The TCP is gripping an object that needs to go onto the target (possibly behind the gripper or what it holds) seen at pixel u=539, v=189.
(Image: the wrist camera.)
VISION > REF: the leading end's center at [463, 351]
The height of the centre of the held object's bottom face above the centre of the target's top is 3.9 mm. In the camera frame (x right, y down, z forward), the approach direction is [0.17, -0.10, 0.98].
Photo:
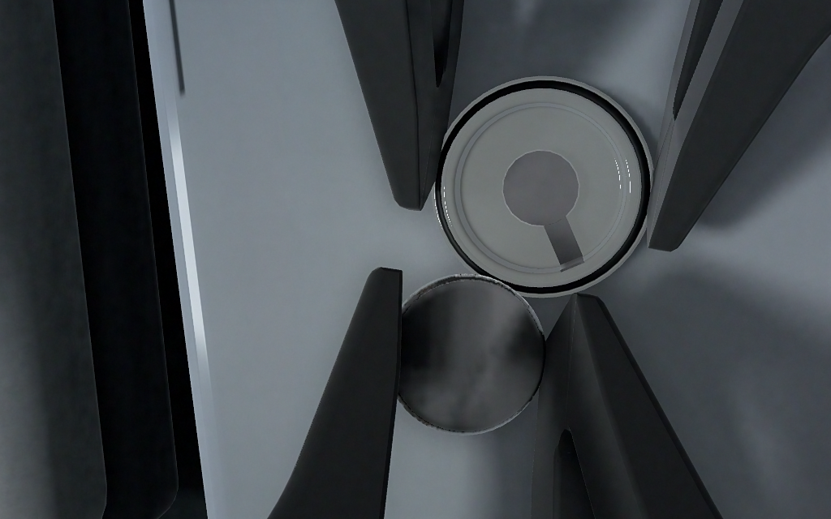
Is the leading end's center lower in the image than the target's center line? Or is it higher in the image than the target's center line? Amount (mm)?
Lower, 20.4 mm
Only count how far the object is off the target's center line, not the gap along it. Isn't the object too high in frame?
No
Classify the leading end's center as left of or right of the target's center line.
Left
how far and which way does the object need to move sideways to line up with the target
9.0 mm right
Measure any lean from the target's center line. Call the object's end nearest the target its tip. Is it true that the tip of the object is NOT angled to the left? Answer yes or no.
no
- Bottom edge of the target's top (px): [537, 288]
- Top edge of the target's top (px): [540, 87]
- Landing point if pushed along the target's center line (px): [466, 345]
